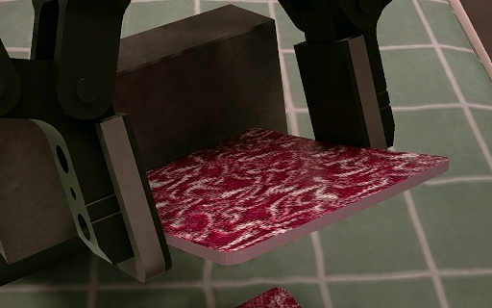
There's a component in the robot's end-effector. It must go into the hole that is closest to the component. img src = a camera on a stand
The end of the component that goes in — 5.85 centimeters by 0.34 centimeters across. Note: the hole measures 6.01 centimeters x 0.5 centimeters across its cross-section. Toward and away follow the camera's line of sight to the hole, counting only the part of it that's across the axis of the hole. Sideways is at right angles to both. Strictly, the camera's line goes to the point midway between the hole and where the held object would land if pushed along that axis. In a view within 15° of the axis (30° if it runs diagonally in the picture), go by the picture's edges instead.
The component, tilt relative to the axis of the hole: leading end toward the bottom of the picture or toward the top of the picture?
Down

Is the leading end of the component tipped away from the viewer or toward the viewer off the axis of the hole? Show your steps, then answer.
Leading end at (173, 164)
50 mm back along its center line: (257, 185)
If it were straight, that would be at (267, 232)
The difference has a component of 30.9 px toward the viewer
At about 3.02 px/mm, that's 30.9 / 3.02 = 10.2 mm
Its tail end leans asin(10.2 / 50) = 12° that way, so its leading end points away from the viewer
So: Away

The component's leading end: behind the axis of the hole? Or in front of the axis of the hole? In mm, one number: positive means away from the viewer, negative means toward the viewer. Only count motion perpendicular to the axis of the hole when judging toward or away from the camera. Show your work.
Leading end at (173, 164), hole at (171, 168)
Gap along the axis ≈ 3.6 mm
Pushed straight in, it lands at (168, 160)
Its miss has a component of 7.5 px toward the viewer
Scale that way ≈ 2.72 px/mm
Offset = 7.5 / 2.72 = 2.8 mm
So: -2.8

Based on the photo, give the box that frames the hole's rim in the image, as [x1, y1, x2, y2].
[81, 130, 252, 210]

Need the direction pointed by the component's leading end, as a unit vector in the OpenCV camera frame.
[-0.49, -0.09, 0.87]

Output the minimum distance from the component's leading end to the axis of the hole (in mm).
3.2
